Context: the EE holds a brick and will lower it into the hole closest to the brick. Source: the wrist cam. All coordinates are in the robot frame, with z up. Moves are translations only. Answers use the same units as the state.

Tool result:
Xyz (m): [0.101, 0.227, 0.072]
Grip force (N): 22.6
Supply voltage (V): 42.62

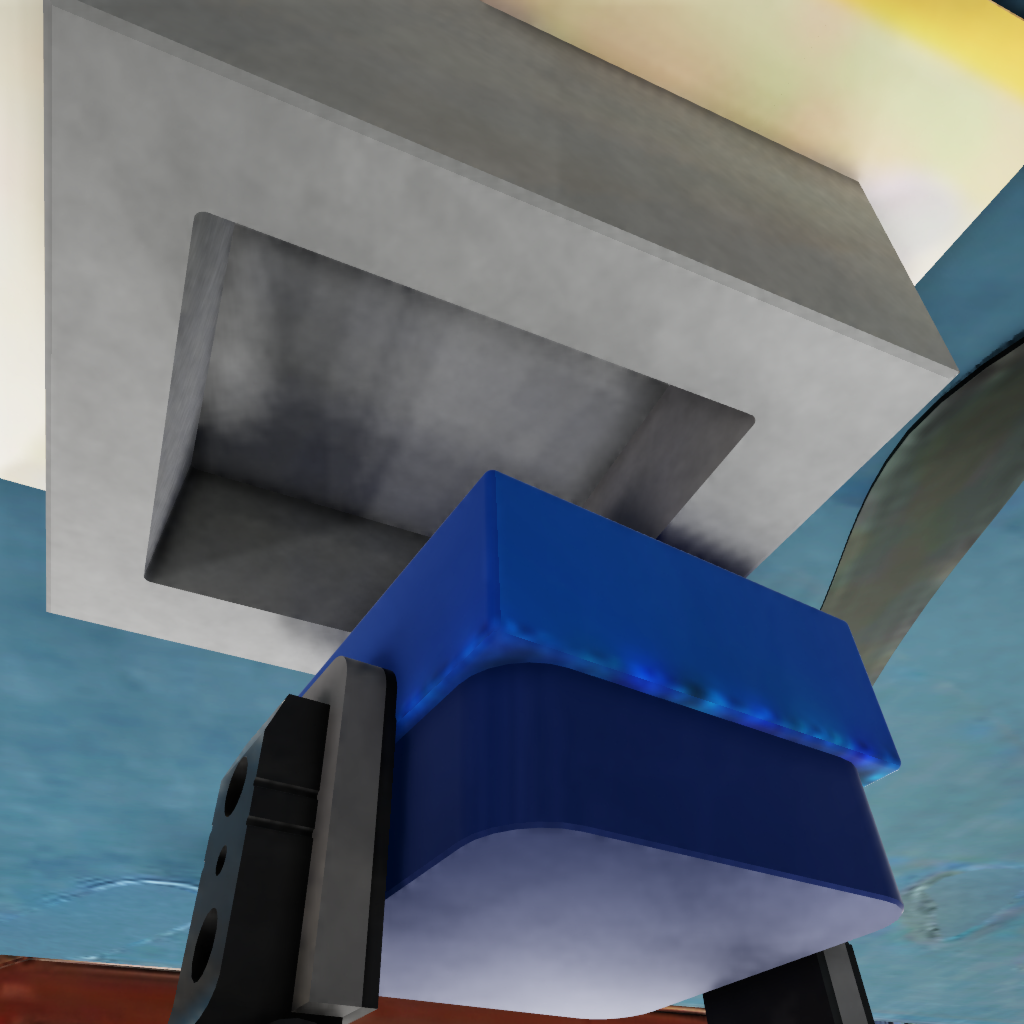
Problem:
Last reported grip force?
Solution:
22.6 N

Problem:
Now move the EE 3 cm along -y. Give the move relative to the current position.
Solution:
[0.000, -0.030, 0.000]
